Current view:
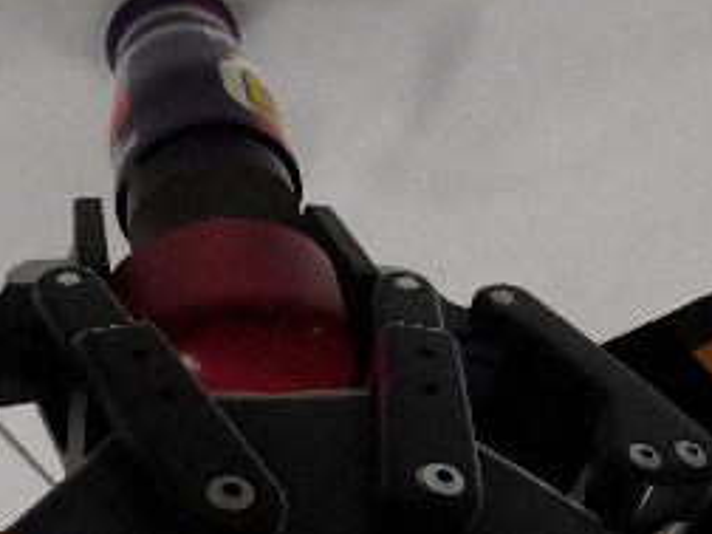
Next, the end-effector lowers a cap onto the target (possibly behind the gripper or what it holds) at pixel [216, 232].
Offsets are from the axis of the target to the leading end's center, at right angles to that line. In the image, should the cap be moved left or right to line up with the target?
Right
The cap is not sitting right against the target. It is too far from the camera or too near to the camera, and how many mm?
Too near to the camera, by 3.3 mm.
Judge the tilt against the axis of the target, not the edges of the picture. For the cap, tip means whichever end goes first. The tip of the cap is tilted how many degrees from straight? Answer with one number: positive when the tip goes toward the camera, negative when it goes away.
+2.6°
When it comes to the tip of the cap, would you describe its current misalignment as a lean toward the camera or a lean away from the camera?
Toward
